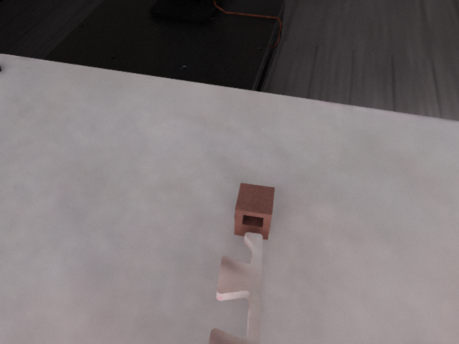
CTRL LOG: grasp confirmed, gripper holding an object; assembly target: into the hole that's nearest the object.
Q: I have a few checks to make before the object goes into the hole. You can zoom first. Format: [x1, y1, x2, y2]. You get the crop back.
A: [210, 210, 310, 310]
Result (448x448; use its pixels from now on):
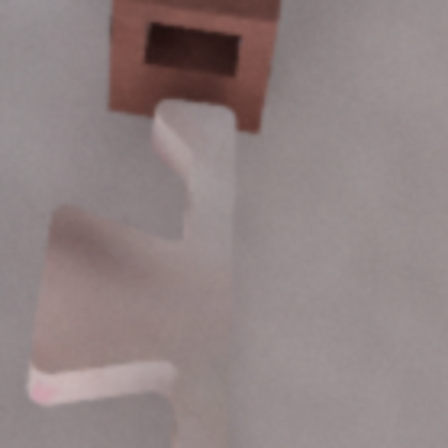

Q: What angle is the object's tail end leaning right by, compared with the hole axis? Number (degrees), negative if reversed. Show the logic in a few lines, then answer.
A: Leading end at [193, 118]
30 mm back along its center line: [184, 281]
If it were straight, that would be at [168, 285]
The difference has a component of 15.0 px right
At about 6.86 px/mm, that's 15.0 / 6.86 = 2.2 mm
Its tail end leans asin(2.2 / 30) = 4° that way, so its leading end points left
Final answer: +4

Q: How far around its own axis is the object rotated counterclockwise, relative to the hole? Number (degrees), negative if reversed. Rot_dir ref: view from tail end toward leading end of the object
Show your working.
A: Across its leading end, its midline runs from [155, 113] to [230, 123]
Matched to the hole, that would run from [155, 115] to [231, 122]
So it's rolled about 3° clockwise
Final answer: -3

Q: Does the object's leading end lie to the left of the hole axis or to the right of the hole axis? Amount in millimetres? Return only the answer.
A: Right, 2.0 mm

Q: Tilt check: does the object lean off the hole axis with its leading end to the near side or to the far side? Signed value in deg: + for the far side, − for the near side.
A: +3

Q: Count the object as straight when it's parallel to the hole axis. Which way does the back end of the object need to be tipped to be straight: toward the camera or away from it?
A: The back end needs to be tipped away from the camera.

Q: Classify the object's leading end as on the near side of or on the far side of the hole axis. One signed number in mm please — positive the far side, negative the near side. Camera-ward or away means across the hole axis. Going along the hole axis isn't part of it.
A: +9.6

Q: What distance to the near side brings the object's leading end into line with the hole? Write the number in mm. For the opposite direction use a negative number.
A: +9.6
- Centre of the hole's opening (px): [191, 49]
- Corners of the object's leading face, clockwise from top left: [158, 97], [234, 107], [227, 139], [152, 129]

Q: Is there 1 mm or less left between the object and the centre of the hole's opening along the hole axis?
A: No
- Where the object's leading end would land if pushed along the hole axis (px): [197, 86]
